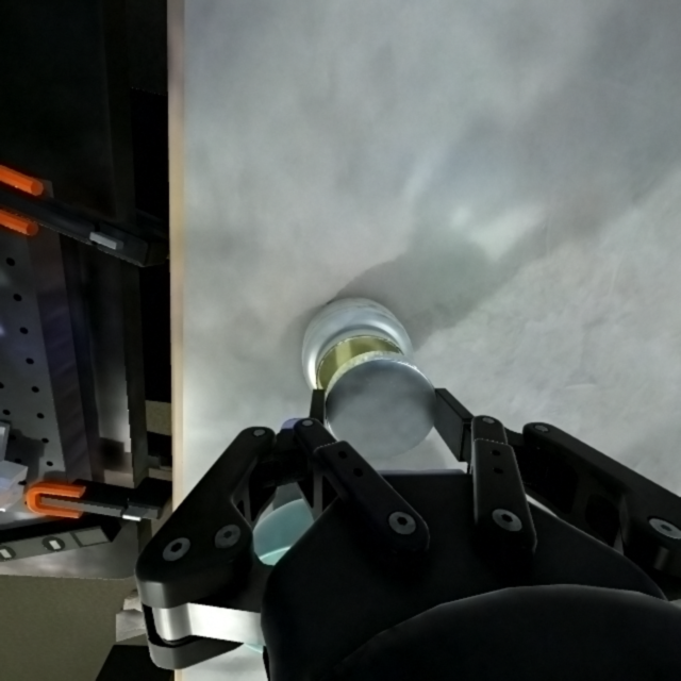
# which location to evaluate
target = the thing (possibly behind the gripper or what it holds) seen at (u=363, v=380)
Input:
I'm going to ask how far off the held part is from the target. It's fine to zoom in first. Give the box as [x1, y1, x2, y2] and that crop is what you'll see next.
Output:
[260, 290, 450, 480]
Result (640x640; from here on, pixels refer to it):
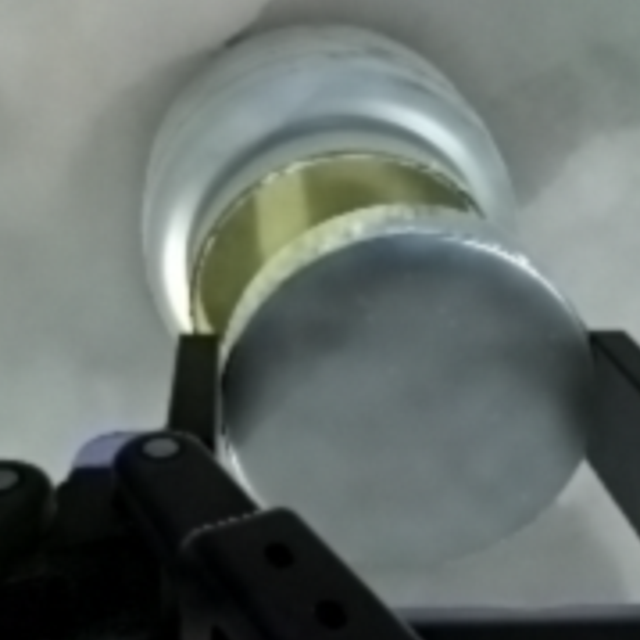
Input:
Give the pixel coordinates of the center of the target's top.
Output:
(349, 303)
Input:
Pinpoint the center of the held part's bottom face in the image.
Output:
(399, 372)
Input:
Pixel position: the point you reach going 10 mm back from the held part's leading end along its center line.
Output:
(408, 401)
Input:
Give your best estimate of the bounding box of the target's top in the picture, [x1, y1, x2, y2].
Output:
[188, 149, 505, 438]
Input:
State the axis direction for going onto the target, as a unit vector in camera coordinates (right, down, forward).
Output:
[-0.06, -0.34, 0.94]
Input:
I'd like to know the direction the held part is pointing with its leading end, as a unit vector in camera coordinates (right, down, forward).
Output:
[-0.02, -0.30, 0.95]
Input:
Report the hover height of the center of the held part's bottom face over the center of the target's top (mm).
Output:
9.7 mm
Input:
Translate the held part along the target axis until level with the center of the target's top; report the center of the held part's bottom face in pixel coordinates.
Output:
(389, 344)
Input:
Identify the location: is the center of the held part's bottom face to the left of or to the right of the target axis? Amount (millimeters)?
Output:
Right, 4.9 mm
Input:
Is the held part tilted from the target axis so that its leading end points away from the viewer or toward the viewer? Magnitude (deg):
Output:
Away, 3 degrees
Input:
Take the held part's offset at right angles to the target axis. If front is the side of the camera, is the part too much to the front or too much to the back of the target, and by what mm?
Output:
Too much to the back, 10.9 mm.
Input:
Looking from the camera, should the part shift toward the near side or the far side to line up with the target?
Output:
Near side
